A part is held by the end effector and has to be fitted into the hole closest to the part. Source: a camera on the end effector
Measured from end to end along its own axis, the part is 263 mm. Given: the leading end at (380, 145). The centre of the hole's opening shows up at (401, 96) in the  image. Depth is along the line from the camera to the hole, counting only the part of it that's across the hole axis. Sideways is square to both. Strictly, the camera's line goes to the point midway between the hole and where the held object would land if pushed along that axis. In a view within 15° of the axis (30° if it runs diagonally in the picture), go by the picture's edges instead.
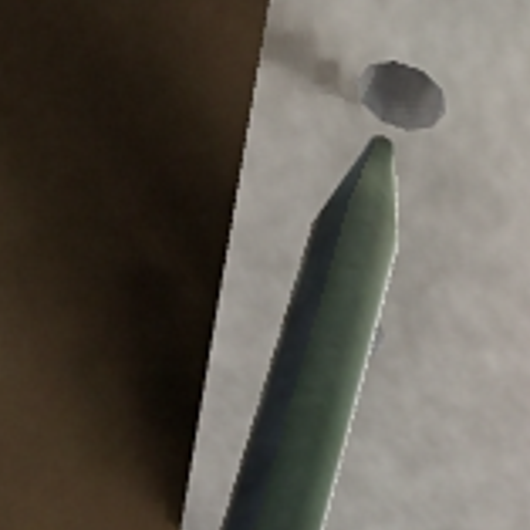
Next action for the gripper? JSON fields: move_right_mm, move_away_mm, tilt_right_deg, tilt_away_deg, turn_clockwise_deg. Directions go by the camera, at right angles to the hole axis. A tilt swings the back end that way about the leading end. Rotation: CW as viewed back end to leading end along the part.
{"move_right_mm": -0.1, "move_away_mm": -2.5, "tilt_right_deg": -6, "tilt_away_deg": 5, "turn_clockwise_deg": 0}
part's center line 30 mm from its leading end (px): (290, 465)
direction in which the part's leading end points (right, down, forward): [0.12, -0.71, 0.69]
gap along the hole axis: 3 mm
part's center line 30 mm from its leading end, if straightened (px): (235, 472)
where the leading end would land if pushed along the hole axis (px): (392, 117)
